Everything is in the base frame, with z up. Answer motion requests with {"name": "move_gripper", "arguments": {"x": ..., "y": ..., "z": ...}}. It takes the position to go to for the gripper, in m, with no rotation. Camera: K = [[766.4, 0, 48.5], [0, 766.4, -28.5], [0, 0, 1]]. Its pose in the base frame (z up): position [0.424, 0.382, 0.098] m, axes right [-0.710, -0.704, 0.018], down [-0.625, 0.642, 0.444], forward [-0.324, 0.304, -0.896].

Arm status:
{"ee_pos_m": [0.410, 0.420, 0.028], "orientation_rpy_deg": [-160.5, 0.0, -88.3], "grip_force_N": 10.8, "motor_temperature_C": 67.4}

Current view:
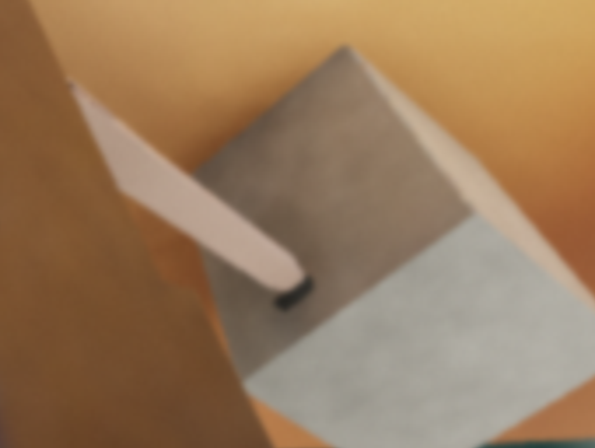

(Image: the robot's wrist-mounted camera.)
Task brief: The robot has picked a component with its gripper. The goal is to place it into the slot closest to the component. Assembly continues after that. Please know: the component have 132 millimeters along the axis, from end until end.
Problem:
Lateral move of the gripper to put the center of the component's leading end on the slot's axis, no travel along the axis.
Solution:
{"name": "move_gripper", "arguments": {"x": 0.410, "y": 0.421, "z": 0.029}}
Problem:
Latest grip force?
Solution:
10.8 N
